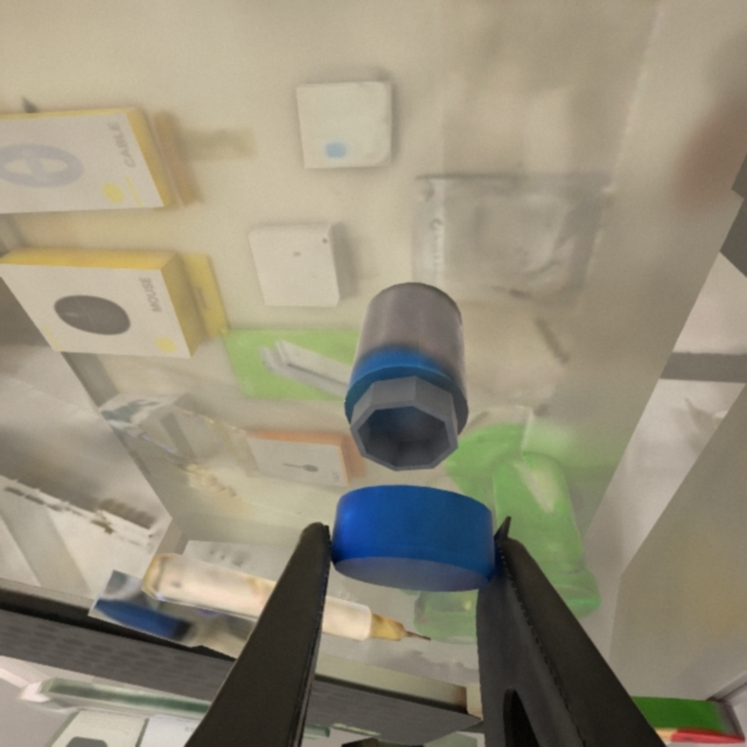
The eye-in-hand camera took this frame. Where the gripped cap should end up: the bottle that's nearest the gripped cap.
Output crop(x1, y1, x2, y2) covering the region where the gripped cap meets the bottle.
crop(310, 300, 610, 600)
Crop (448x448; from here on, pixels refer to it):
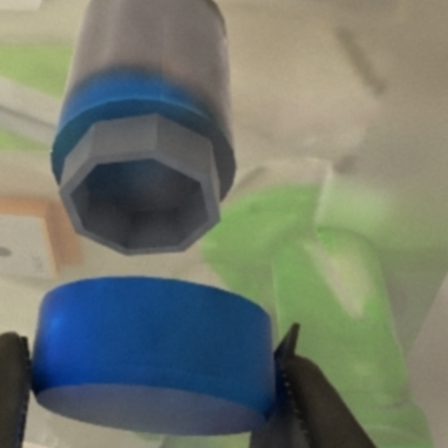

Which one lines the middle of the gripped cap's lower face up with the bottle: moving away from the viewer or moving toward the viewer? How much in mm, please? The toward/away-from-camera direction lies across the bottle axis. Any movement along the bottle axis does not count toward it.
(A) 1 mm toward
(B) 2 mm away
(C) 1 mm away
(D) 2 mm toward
D

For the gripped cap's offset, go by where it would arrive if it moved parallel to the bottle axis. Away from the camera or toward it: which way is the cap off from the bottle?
away

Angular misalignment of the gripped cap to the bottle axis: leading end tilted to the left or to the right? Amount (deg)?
0 degrees

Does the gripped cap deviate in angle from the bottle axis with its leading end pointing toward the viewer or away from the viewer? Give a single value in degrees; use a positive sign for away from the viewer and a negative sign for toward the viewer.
-14

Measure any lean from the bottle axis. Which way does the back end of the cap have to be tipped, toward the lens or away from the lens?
Toward the lens

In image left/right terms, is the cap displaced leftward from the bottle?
No

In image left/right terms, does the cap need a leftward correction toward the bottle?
Yes
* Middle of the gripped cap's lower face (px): [153, 319]
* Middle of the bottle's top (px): [139, 207]
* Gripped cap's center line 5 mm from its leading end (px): [151, 365]
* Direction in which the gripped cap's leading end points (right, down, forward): [0.10, -0.82, 0.57]
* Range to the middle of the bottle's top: 8.6 cm
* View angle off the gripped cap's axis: 72 degrees
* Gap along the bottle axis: 14 mm
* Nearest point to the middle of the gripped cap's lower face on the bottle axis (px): [131, 305]
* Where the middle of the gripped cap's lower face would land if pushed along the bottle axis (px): [158, 221]
